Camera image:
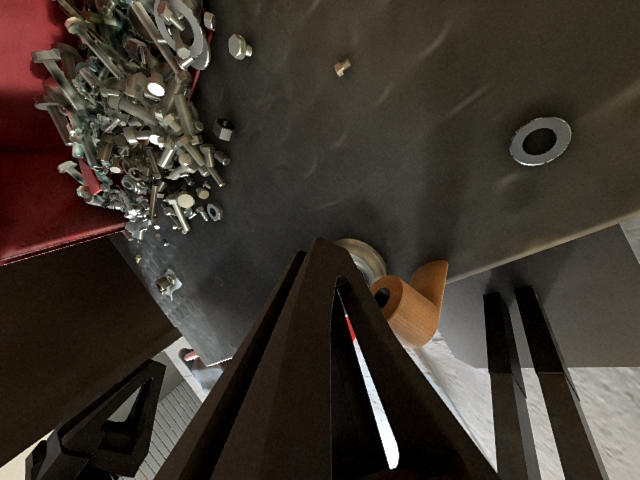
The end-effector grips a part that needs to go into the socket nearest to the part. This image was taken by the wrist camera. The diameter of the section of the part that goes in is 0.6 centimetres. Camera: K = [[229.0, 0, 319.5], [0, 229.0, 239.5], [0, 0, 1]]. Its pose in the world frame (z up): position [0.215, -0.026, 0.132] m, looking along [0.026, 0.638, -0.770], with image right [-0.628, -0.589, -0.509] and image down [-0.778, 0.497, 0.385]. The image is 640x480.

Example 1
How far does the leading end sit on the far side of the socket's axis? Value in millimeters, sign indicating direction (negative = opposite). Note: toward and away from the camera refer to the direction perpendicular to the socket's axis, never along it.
-0.5
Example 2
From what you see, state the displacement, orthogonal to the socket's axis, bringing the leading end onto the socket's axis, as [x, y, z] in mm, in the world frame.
[0.2, 0.2, -0.5]
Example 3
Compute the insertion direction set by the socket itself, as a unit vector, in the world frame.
[-0.92, 0.00, -0.40]
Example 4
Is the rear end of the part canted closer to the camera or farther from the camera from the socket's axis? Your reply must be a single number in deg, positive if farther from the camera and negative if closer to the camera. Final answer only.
-7
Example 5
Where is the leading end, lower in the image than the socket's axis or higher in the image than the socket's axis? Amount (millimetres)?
Lower, 0.2 mm
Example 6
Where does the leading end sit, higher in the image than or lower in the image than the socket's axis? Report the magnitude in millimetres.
Lower, 0.2 mm
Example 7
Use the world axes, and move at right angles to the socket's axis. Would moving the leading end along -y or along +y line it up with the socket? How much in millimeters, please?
+y, 0.2 mm
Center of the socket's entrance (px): (380,298)
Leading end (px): (365,288)
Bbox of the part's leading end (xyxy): [359, 281, 371, 295]
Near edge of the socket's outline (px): (386,302)
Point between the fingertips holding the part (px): (321,250)
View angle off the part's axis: 51°
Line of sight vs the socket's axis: 54°
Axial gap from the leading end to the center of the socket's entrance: 8.9 mm
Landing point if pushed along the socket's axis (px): (380,299)
